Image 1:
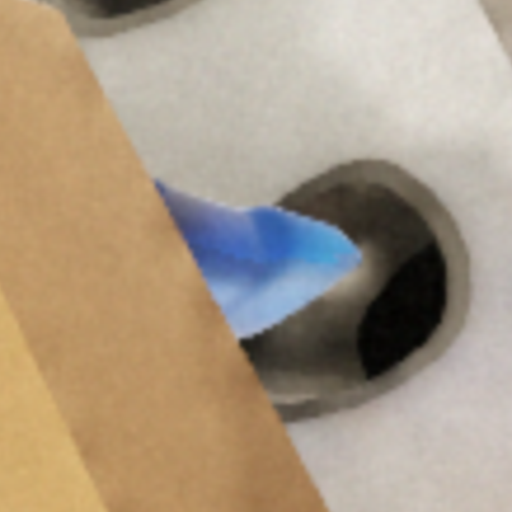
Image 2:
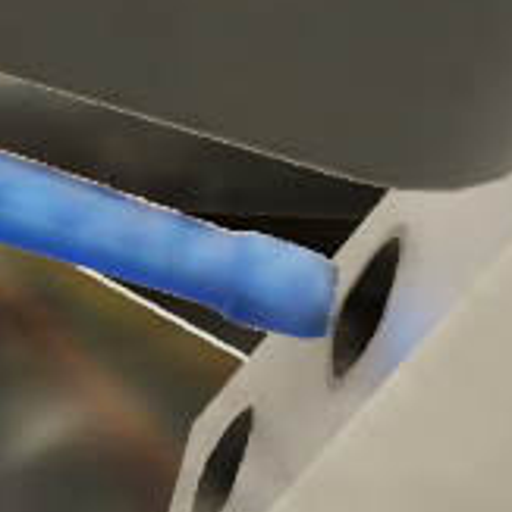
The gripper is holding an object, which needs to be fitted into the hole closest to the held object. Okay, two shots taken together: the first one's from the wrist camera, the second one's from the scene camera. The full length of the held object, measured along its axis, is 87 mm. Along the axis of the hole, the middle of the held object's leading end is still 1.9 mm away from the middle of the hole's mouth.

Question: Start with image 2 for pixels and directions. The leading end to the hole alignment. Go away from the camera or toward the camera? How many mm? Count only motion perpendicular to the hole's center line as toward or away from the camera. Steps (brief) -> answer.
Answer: Image 2: leading end at [338, 304], hole at [363, 309]
Image 1: leading end at [306, 288], hole at [327, 295]
Let g be the gap along the axis, d the offset away from image 2's camera, and s the offset downward in image 2
s ≈ 0.5 mm
In image 2 it looks 1.8 mm out along the axis: 0.97 g + 0.25 d = 1.8
In image 1 it looks -0.1 mm across the axis (down is positive): -0.99 d - 0.17 s = -0.1
Solving: g = 1.9 mm, d = 0.0 mm
=> 0.0 mm

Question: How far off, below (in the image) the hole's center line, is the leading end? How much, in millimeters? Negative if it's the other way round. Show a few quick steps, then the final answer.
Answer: Leading end at [338, 304], hole at [363, 309]
Gap along the axis ≈ 1.9 mm
Pushed straight in, it lands at [360, 315]
Its miss has a component of 6.5 px down in the image
Scale that way ≈ 13.28 px/mm
Offset = 6.5 / 13.28 = 0.5 mm
=> 0.5

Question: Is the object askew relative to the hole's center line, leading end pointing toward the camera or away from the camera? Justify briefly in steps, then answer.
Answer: If it were straight, the object would be seen about 76° from end-on
It's seen about 74° from end-on
Its back end leans 76 - 74 = 2° toward the camera, so its leading end points away from the camera
=> away

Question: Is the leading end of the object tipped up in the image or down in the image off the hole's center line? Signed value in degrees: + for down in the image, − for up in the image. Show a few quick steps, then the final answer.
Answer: Leading end at [338, 304]
20 mm back along its center line: [85, 228]
If it were straight, that would be at [104, 179]
The difference has a component of 51.3 px down in the image
At about 13.65 px/mm, that's 51.3 / 13.65 = 3.8 mm
Its back end leans asin(3.8 / 20) = 11° that way, so its leading end points up in the image
=> -11
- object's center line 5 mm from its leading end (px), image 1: [253, 278]
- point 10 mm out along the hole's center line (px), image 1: [255, 280]
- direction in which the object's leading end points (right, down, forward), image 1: [0.60, 0.22, 0.77]
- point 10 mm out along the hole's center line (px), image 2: [248, 248]
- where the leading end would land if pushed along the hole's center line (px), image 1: [318, 291]
